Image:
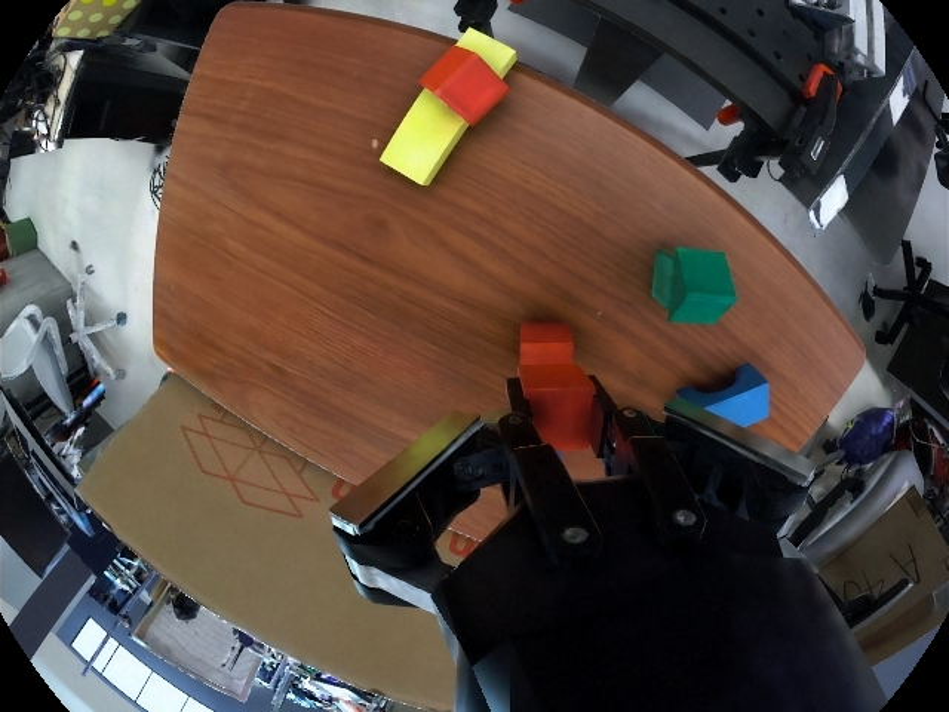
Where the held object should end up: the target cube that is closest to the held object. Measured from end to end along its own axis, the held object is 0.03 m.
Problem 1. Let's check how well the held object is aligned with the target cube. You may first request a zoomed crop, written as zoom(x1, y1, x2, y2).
zoom(450, 340, 610, 500)
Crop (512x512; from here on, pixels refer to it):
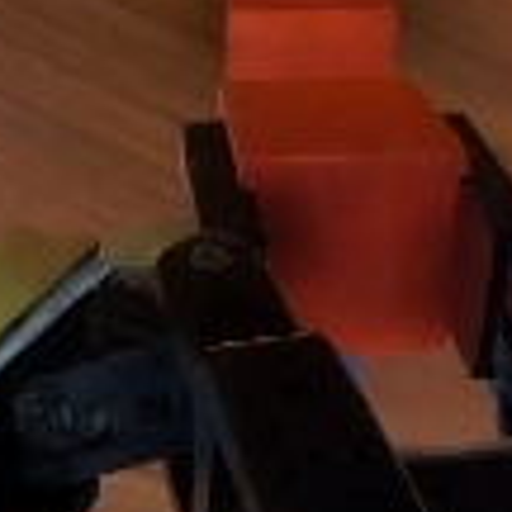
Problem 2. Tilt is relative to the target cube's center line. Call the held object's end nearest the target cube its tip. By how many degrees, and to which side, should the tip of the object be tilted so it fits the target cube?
9° to the right
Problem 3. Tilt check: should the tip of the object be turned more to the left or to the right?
right
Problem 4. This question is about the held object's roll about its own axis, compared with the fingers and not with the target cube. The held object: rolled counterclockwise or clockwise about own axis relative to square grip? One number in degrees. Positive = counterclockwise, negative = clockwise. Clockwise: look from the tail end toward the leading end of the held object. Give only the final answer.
-1
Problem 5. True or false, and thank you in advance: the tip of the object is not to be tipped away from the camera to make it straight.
True
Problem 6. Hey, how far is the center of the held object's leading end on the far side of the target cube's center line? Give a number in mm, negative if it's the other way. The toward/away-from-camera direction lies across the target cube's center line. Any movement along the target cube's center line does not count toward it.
-0.7
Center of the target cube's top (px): (308, 87)
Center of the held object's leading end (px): (312, 168)
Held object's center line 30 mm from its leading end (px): (352, 258)
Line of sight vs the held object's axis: 25°
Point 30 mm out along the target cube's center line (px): (314, 179)
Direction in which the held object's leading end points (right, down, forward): [0.01, -0.29, 0.96]
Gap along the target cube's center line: 28.1 mm
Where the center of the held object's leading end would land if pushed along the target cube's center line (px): (306, 84)
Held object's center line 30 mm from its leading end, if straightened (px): (318, 288)
